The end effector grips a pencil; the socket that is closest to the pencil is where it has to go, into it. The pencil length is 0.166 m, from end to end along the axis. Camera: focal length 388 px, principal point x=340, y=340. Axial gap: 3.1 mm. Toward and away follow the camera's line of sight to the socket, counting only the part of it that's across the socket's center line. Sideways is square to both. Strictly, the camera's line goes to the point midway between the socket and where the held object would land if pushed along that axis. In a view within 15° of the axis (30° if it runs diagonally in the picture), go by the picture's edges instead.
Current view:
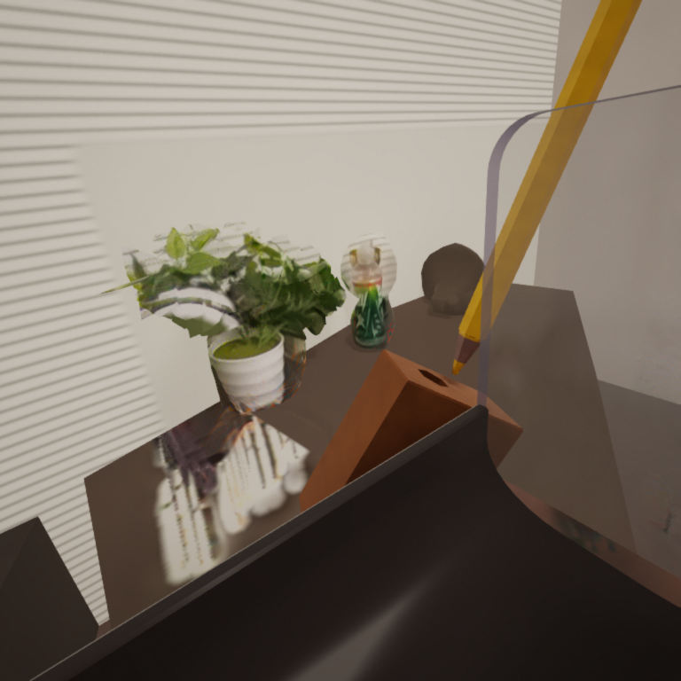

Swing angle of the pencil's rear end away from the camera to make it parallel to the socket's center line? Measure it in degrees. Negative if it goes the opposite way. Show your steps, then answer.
If it were straight, the pencil would be seen about 80° from end-on
It's seen about 74° from end-on
Its rear end leans 80 - 74 = 6° toward the camera, so its leading end points away from the camera
Final answer: 6

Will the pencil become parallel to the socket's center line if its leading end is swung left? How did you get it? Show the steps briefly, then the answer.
Leading end at x=454, y=374
50 mm back along its center line: x=537, y=187
If it were straight, that would be at x=562, y=202
The difference has a component of 29.3 px left
At about 4.36 px/mm, that's 29.3 / 4.36 = 6.7 mm
Its rear end leans asin(6.7 / 50) = 8° that way, so its leading end points right
Final answer: Yes
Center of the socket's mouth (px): x=433, y=378
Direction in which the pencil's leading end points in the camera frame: [-0.30, 0.90, 0.30]
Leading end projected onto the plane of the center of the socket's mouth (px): x=448, y=383
